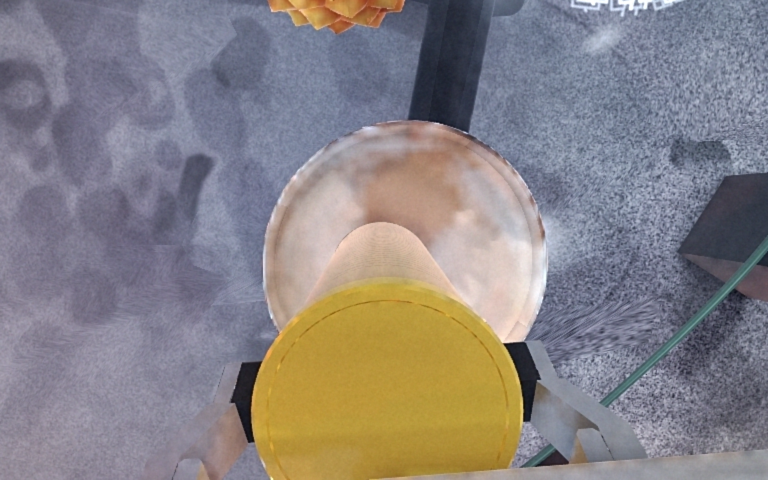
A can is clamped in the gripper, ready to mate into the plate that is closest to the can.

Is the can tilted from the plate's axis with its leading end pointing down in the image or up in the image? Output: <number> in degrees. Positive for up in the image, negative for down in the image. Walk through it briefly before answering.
Leading end at (381, 271)
50 mm back along its center line: (382, 288)
If it were straight, that would be at (383, 283)
The difference has a component of 4.1 px down in the image
At about 1.72 px/mm, that's 4.1 / 1.72 = 2.4 mm
Its back end leans asin(2.4 / 50) = 3° that way, so its leading end points up in the image
=> 3

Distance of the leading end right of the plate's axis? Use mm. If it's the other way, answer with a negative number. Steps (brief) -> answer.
Leading end at (381, 271), plate at (405, 266)
Gap along the axis ≈ 6.3 mm
Pushed straight in, it lands at (381, 270)
Its miss has a component of 24.2 px left
Scale that way ≈ 1.44 px/mm
Offset = 24.2 / 1.44 = 16.8 mm
=> -16.8

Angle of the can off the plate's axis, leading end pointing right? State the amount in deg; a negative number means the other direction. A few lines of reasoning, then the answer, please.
Leading end at (381, 271)
50 mm back along its center line: (382, 288)
If it were straight, that would be at (383, 283)
The difference has a component of 1.1 px left
At about 1.74 px/mm, that's 1.1 / 1.74 = 0.6 mm
Its back end leans asin(0.6 / 50) = 1° that way, so its leading end points right
=> 1

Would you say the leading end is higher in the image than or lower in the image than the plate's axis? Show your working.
Leading end at (381, 271), plate at (405, 266)
Gap along the axis ≈ 6.3 mm
Pushed straight in, it lands at (381, 270)
Its miss has a component of 3.4 px down in the image
Scale that way ≈ 1.43 px/mm
Offset = 3.4 / 1.43 = 2.4 mm
=> lower

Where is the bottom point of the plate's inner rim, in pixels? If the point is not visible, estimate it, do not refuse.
(404, 403)

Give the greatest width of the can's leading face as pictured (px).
100 px

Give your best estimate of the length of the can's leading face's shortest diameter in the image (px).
98 px

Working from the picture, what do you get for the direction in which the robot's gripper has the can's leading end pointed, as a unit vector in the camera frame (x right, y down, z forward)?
[-0.01, -0.12, 0.99]

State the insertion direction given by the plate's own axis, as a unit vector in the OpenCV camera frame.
[-0.03, -0.08, 1.00]
